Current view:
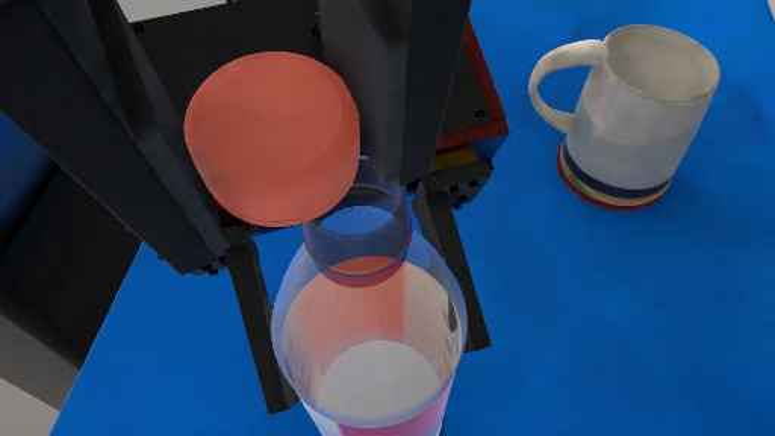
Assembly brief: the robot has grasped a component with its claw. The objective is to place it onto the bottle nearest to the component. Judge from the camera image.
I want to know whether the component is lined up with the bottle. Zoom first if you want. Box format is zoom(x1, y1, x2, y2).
zoom(100, 50, 440, 390)
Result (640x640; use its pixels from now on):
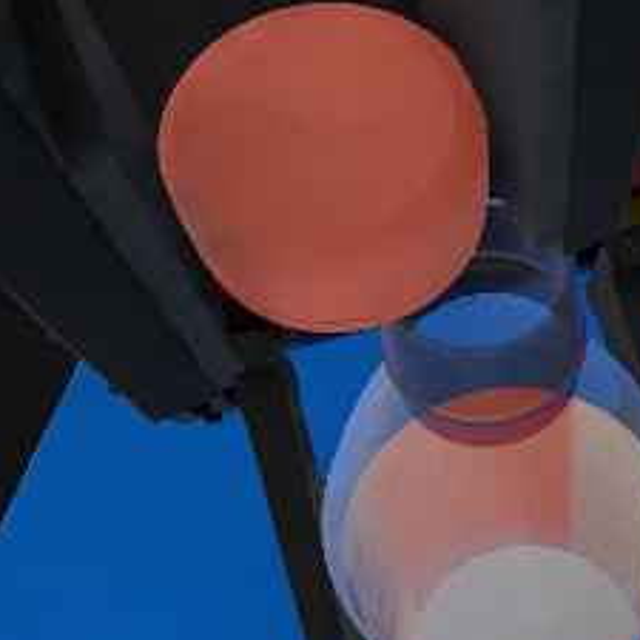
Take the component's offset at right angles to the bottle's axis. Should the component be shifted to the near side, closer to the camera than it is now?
No
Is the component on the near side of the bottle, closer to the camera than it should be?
Yes
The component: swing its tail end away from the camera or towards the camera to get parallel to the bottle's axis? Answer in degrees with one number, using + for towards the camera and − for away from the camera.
-10.4
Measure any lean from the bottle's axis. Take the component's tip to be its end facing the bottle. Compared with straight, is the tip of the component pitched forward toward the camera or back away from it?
The tip is pitched back away from the camera.
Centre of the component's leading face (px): [343, 205]
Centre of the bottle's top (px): [476, 273]
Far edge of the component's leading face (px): [323, 91]
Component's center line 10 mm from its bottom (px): [328, 150]
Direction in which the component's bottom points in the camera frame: [-0.03, 0.43, 0.90]
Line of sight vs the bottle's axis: 37.7°
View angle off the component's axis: 32.3°
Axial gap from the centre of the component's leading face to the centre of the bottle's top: 24.4 mm
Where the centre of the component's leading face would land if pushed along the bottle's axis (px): [381, 337]
